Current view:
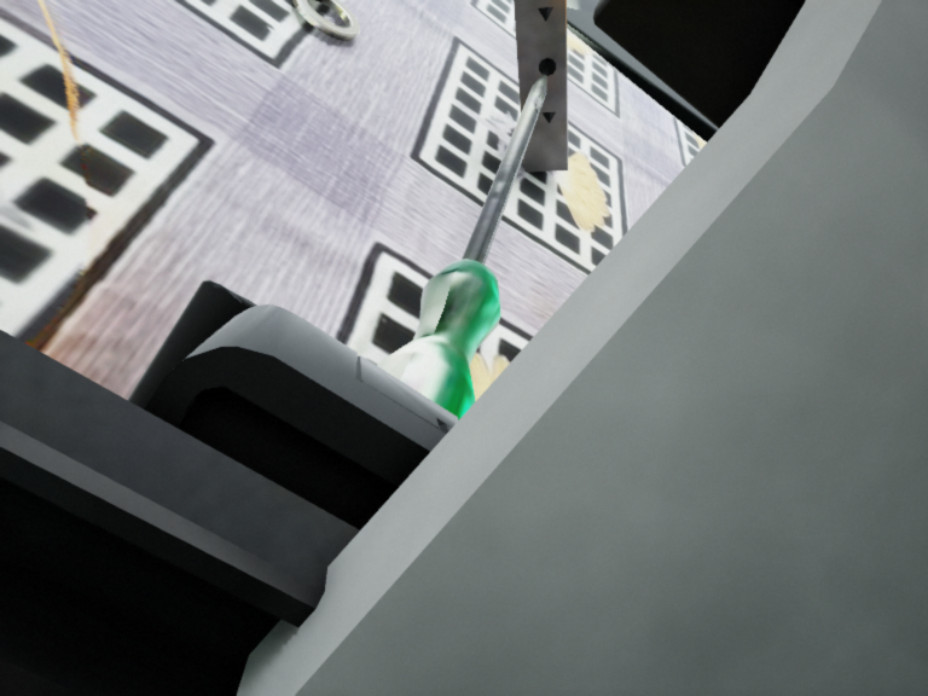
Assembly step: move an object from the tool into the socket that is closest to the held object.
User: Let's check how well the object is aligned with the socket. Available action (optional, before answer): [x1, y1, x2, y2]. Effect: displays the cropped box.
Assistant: [460, 0, 590, 130]
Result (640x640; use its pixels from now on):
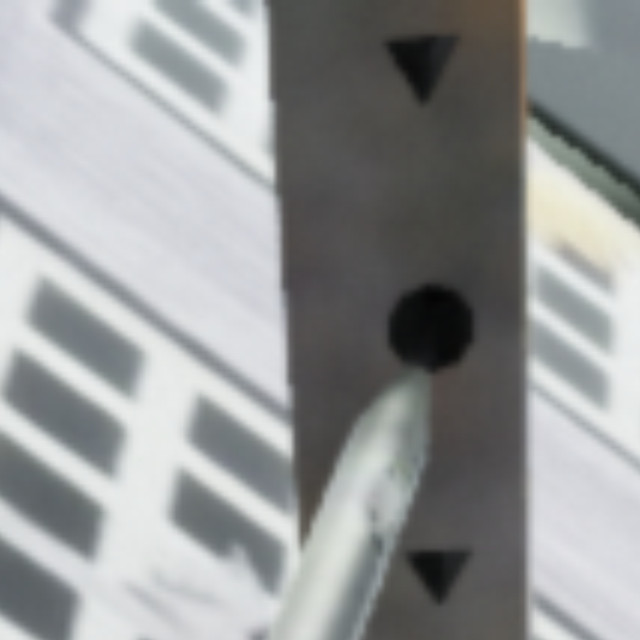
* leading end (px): (414, 380)
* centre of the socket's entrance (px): (430, 329)
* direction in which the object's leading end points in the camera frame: [0.24, -0.65, 0.72]
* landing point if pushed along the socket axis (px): (416, 360)
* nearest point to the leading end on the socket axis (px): (429, 348)
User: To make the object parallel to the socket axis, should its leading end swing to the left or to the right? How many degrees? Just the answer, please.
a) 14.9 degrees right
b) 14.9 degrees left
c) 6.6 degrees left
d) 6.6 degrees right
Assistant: c
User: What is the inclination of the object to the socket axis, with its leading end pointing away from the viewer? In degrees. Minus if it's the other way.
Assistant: 1.7
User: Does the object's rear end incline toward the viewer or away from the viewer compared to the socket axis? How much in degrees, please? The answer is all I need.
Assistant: 1.7 degrees toward
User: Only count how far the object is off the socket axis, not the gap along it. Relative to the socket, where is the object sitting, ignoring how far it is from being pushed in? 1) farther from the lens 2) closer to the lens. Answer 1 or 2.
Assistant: 1
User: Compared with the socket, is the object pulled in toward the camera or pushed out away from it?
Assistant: Pushed out
